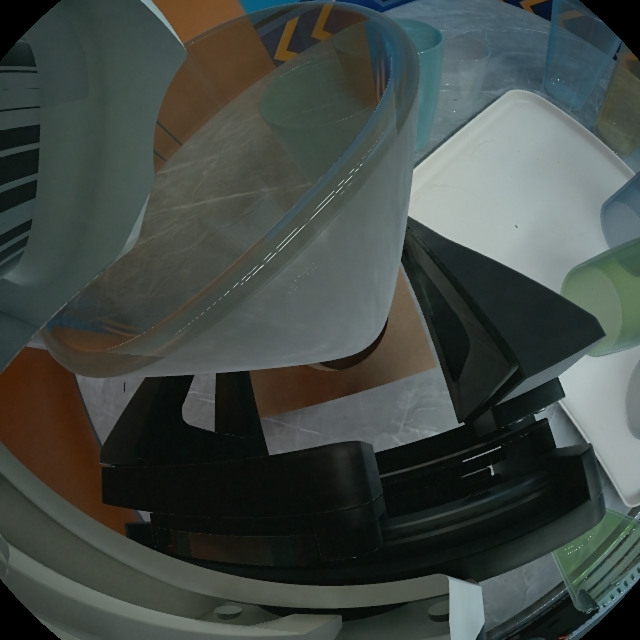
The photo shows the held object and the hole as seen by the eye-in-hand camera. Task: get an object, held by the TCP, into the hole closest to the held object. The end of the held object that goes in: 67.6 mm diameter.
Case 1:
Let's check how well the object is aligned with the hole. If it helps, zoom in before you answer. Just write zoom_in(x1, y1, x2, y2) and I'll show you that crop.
zoom_in(90, 100, 450, 460)
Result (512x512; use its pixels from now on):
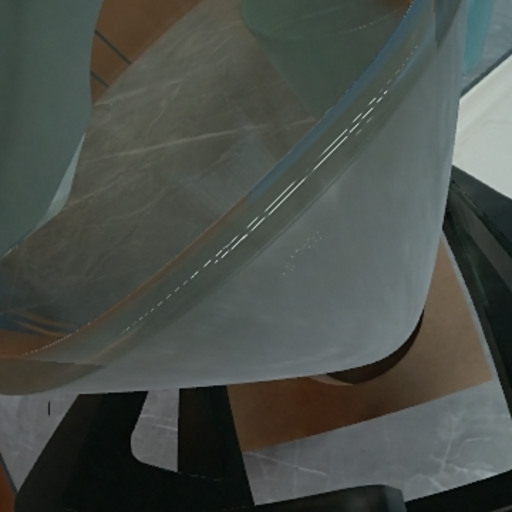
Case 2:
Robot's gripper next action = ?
Move the object 5.3 mm left and 2.5 mm down in the image. Then guide it straight in.
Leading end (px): (351, 293)
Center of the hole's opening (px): (342, 303)
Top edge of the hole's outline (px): (342, 227)
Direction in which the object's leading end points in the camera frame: [0.27, 0.19, 0.94]
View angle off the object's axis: 19°
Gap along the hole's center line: 6.1 mm
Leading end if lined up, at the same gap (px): (339, 300)
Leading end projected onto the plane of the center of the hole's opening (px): (354, 296)
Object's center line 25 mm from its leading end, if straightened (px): (335, 278)
